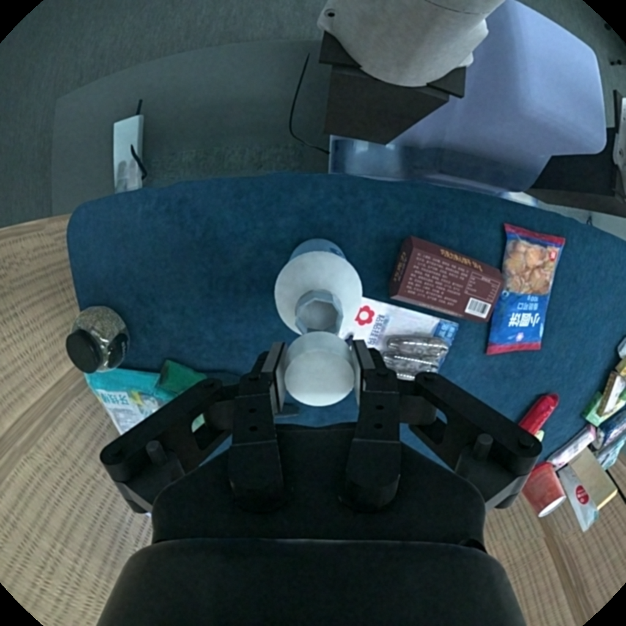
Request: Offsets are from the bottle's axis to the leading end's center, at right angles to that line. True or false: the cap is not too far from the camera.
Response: False
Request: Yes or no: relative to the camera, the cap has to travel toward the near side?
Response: Yes
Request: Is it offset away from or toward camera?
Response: Away
